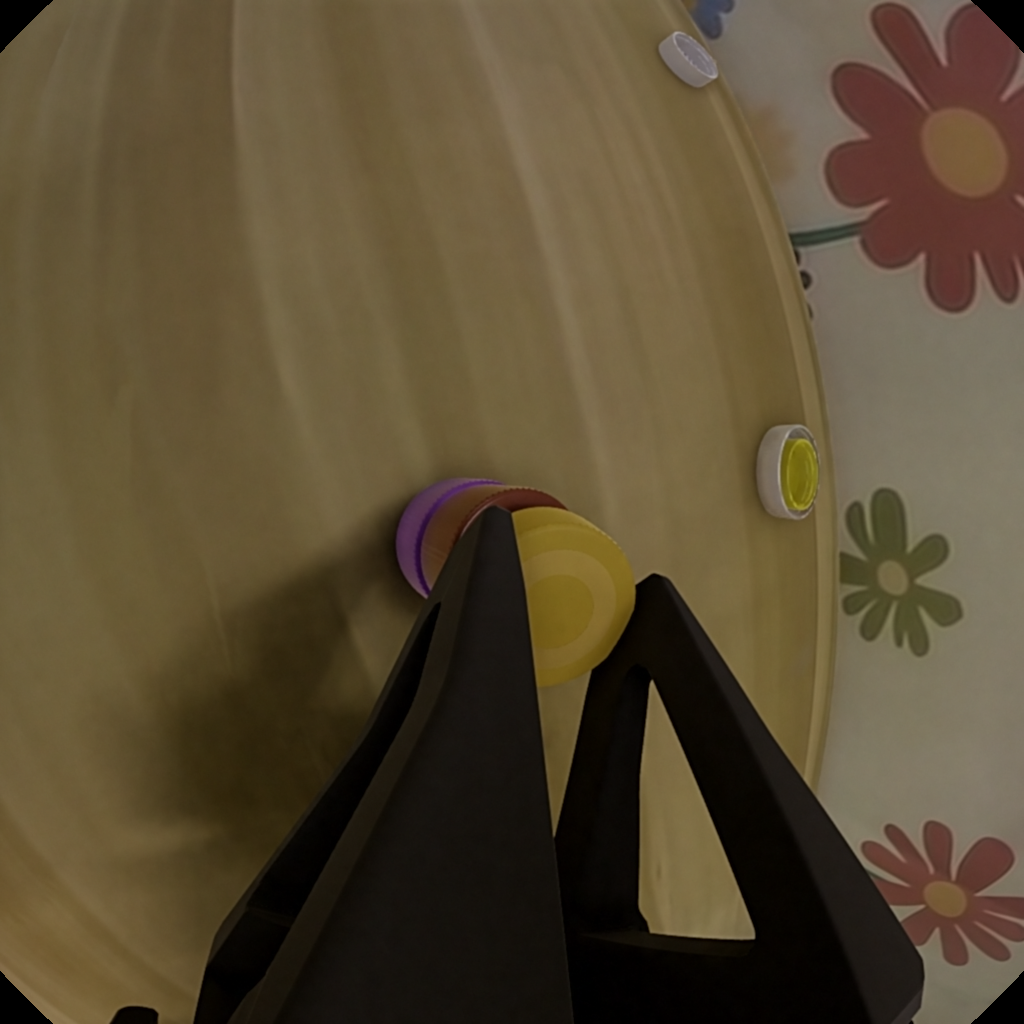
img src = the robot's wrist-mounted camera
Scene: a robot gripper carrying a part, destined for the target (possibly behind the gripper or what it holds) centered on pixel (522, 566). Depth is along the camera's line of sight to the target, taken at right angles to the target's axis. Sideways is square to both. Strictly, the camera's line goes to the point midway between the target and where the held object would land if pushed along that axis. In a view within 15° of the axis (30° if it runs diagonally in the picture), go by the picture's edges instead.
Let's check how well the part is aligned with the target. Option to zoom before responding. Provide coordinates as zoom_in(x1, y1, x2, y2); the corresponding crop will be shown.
zoom_in(360, 400, 720, 760)
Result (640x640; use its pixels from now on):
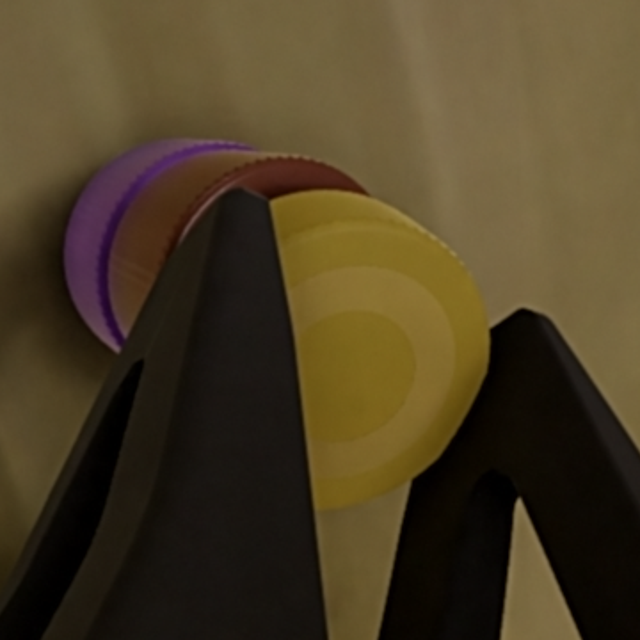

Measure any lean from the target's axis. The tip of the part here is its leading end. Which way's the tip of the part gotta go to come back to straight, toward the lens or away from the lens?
Toward

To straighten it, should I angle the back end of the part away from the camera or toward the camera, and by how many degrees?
Away from the camera, 8 degrees

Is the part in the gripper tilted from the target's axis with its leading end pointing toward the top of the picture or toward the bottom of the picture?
up

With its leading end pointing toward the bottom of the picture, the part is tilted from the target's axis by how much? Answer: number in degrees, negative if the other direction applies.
-14

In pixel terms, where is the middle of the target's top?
[289, 295]

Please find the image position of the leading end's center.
[314, 333]

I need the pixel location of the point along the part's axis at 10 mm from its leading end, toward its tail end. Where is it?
[346, 377]

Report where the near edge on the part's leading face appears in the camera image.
[182, 275]

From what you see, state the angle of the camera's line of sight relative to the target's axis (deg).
31°

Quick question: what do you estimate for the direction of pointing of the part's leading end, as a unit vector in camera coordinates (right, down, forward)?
[-0.24, -0.24, 0.94]

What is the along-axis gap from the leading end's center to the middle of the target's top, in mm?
5.6 mm

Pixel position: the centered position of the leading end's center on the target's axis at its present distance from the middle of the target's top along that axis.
[316, 305]

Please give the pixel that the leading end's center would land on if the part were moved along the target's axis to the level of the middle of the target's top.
[287, 322]
